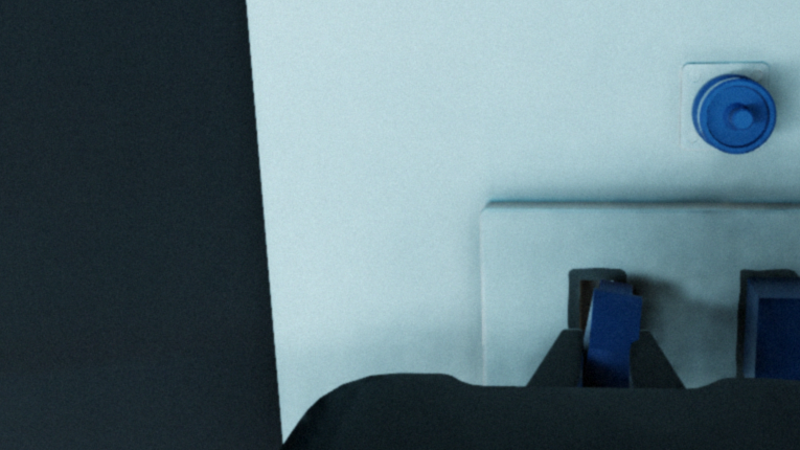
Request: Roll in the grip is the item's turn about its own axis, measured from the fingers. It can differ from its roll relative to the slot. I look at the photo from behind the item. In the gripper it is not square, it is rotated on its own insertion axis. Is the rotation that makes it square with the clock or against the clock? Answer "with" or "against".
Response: against

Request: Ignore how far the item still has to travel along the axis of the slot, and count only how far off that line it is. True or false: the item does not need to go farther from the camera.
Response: False

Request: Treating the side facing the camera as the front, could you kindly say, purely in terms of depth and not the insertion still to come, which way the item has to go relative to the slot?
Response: Toward the back

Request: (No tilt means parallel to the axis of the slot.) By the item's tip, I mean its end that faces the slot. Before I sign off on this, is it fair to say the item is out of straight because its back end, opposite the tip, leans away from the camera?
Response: Yes

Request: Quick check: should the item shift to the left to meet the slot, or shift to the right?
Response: It should shift to the left.

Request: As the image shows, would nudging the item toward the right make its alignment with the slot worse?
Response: Yes

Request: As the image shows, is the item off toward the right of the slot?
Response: Yes

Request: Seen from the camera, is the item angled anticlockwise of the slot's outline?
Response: No
